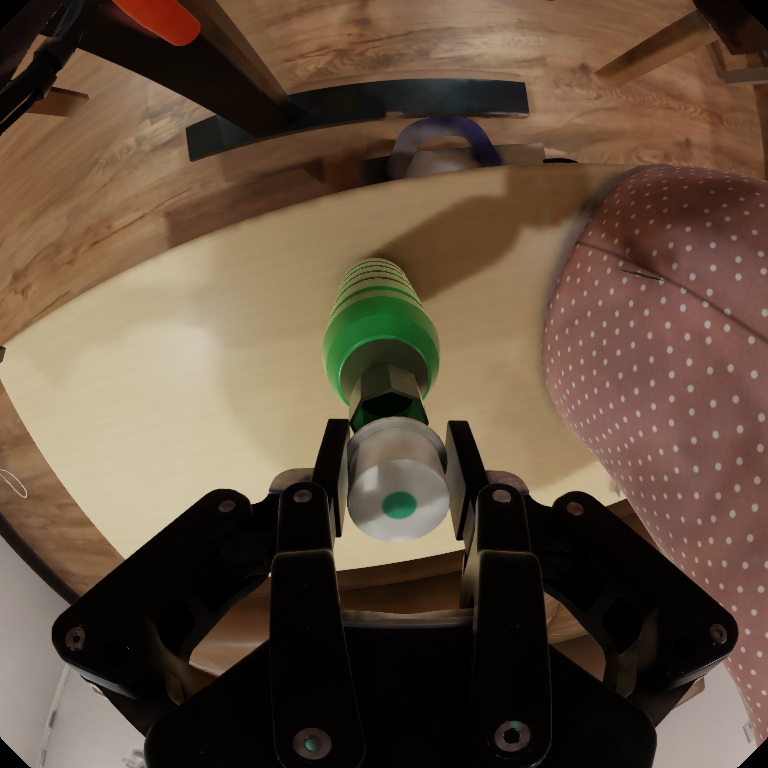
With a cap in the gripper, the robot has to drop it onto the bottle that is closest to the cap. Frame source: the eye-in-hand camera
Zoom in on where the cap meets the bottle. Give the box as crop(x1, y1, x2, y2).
crop(270, 340, 480, 550)
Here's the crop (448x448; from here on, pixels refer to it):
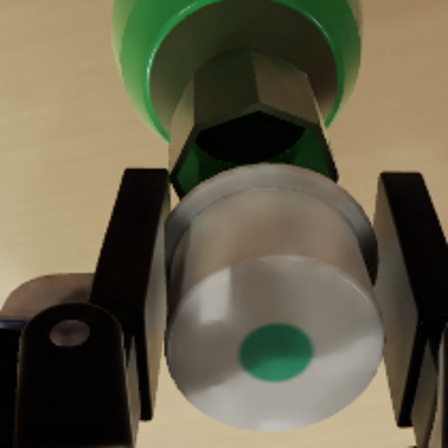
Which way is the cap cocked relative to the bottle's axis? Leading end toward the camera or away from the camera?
away
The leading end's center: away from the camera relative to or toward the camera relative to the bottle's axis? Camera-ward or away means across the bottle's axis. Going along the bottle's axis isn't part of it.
away
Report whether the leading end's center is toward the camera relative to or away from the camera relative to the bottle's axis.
away
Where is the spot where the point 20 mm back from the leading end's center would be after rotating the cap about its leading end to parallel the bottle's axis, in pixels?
(277, 356)
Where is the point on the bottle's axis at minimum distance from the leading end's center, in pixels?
(260, 231)
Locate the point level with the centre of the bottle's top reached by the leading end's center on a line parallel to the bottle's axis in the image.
(259, 210)
